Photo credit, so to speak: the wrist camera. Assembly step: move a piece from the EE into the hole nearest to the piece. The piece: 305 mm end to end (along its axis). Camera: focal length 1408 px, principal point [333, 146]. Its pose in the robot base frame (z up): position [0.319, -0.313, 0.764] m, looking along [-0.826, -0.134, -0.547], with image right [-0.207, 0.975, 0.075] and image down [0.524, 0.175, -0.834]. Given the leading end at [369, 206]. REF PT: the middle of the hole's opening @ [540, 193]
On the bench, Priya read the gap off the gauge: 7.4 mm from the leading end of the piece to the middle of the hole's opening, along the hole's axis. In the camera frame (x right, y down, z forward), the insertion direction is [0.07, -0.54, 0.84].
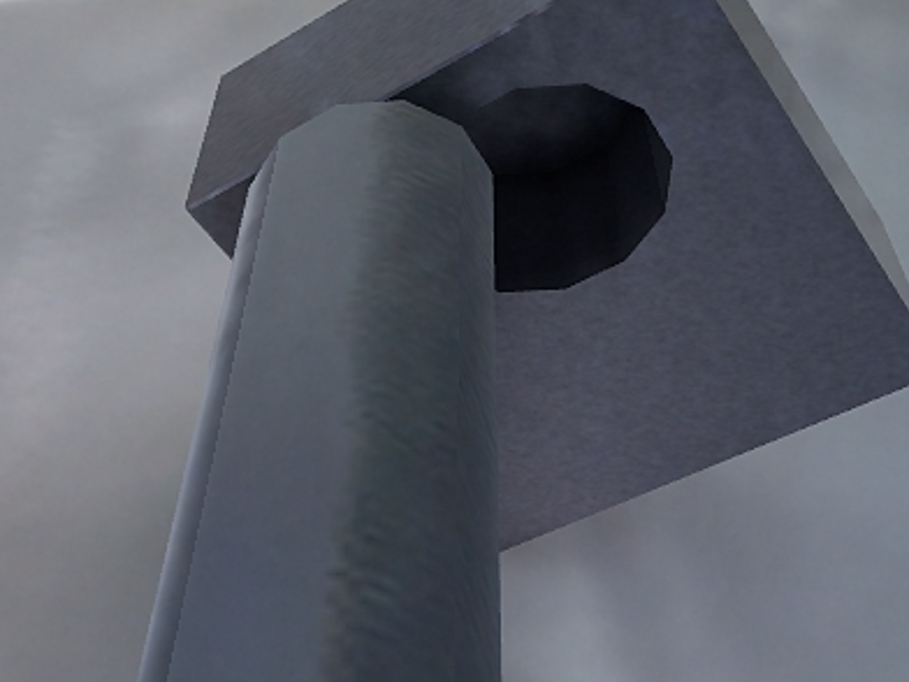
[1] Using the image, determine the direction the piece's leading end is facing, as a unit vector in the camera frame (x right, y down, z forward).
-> [0.07, -0.51, 0.85]

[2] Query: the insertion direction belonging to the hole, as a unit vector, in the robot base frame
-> [-0.99, -0.14, 0.00]

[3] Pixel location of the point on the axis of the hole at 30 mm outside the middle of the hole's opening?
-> [552, 322]

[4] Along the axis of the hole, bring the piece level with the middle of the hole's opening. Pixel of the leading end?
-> [371, 178]

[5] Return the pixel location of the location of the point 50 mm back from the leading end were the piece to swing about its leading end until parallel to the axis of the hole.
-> [347, 452]

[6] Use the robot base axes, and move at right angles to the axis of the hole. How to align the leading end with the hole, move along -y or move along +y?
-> +y

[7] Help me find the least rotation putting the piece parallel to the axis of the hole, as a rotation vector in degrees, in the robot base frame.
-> [0, 2, 0]

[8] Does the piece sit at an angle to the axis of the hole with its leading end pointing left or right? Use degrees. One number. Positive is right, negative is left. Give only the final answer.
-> 0

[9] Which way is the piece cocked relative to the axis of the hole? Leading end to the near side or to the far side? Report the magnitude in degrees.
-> far side, 2°

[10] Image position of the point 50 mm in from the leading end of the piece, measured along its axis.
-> [348, 442]

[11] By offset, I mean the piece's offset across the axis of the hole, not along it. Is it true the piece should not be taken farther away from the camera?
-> No

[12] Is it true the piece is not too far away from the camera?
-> Yes
